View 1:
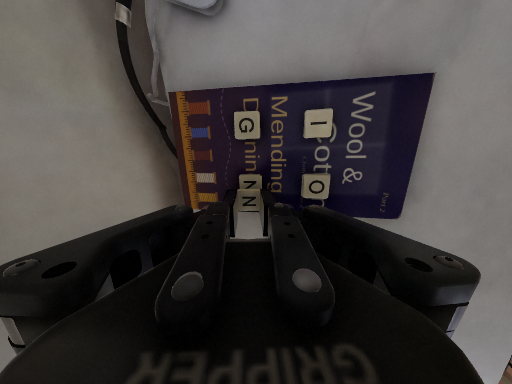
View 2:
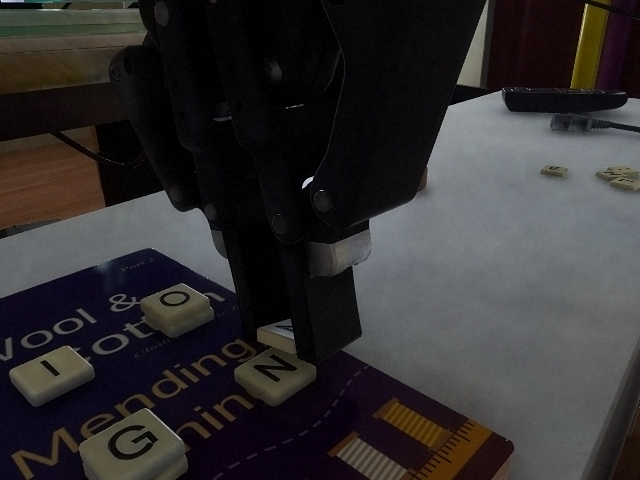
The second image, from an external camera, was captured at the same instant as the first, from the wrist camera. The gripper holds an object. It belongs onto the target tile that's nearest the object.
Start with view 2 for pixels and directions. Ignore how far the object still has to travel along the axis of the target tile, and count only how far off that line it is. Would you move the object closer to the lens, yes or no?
Yes

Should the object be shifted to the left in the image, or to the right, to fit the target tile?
It should be shifted to the left.

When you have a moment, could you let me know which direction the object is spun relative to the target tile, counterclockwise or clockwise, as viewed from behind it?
Clockwise

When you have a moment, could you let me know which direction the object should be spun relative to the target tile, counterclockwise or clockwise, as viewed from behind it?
Counterclockwise

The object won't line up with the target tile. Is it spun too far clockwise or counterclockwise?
It's spun 3.1° too far clockwise.

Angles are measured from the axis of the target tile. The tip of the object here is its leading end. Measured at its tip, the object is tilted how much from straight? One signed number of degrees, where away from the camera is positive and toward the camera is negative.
-15.5°

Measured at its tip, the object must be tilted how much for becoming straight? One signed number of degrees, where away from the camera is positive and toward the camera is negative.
+15.5°

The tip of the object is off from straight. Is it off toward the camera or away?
toward
